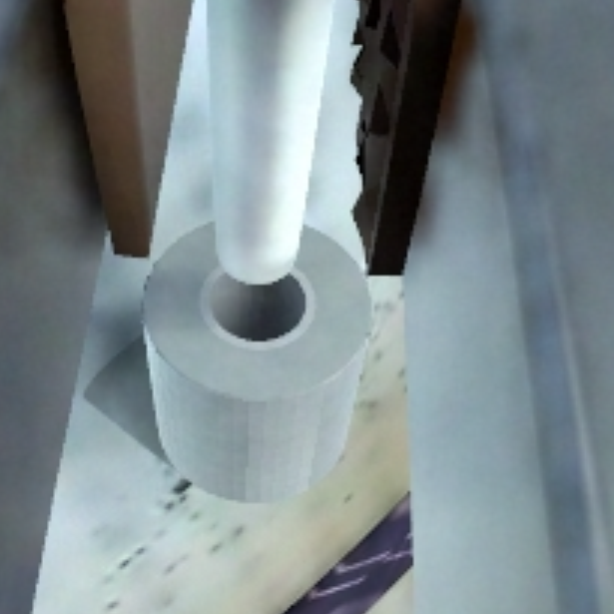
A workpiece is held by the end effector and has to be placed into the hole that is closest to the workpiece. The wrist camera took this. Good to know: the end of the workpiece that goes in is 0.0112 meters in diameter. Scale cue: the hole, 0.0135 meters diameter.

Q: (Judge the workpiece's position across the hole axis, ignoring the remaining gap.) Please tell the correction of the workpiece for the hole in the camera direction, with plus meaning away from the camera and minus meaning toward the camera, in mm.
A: +2.4 mm

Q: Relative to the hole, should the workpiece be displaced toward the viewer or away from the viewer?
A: Away from the viewer

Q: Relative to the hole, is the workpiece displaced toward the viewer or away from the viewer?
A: Toward the viewer
